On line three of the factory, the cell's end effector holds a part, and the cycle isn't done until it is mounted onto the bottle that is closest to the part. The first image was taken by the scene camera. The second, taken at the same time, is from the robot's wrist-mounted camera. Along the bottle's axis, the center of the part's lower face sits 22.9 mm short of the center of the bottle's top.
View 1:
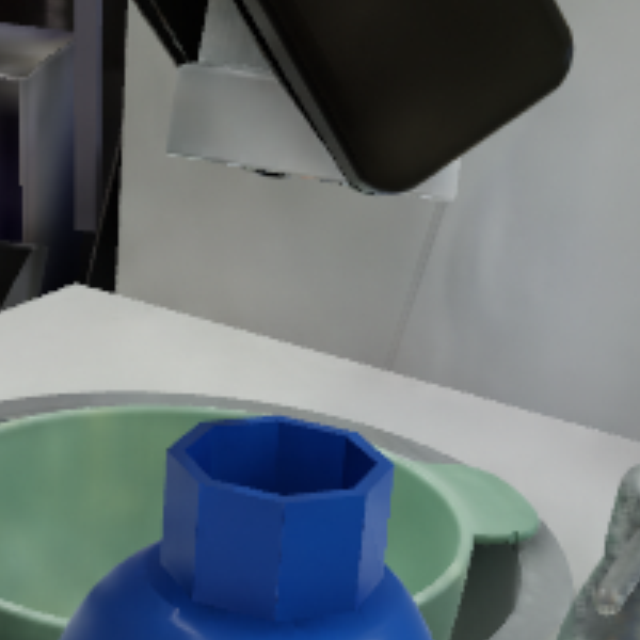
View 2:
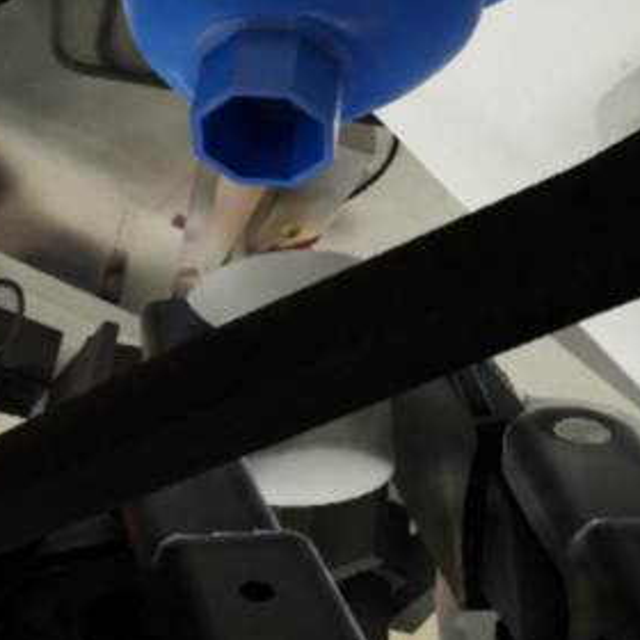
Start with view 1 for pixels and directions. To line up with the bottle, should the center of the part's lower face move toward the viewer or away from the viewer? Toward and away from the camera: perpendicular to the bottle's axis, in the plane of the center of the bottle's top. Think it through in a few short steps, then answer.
View 1: leading end at [310, 180], bottle at [281, 456]
View 2: leading end at [288, 296], bottle at [262, 139]
Let g be the gap along the axis, d the offset away from view 1's camera, and s the offset to the right in view 1
s ≈ 0.6 mm
In view 1 it looks 23.7 mm out along the axis: 0.93 g + 0.38 d = 23.7
In view 2 it looks 6.3 mm across the axis (right is positive): 0.96 d - 0.3 s = 6.3
Solving: g = 22.7 mm, d = 6.8 mm
So: Toward

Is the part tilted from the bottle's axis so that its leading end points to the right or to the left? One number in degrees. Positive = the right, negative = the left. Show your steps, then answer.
Leading end at [310, 180]
10 mm back along its center line: [326, 61]
If it were straight, that would be at [319, 63]
The difference has a component of 7.2 px to the right
At about 11.86 px/mm, that's 7.2 / 11.86 = 0.6 mm
Its tail end leans asin(0.6 / 10) = 3° that way, so its leading end points to the left
So: -3

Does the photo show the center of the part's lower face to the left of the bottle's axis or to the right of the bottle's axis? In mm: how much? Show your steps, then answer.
Leading end at [310, 180], bottle at [281, 456]
Gap along the axis ≈ 22.9 mm
Pushed straight on, it lands at [290, 429]
Its miss has a component of 7.0 px to the right
Scale that way ≈ 11.18 px/mm
Offset = 7.0 / 11.18 = 0.6 mm
So: 0.6 mm right

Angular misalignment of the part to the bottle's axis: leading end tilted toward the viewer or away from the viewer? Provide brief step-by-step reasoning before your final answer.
If it were straight, the part would be seen about 75° from end-on
It's seen about 91° from end-on
Its tail end leans 91 - 75 = 16° away from the viewer, so its leading end points toward the viewer
So: Toward
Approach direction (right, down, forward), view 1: [-0.09, 0.88, 0.47]
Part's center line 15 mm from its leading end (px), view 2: [303, 410]
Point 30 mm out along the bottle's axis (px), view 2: [231, 322]
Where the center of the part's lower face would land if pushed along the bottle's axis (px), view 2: [307, 159]

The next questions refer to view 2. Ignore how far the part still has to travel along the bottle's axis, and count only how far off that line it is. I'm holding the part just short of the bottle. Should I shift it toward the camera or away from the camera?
I should shift it toward the camera.

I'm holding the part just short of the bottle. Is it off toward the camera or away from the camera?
It's off away from the camera.
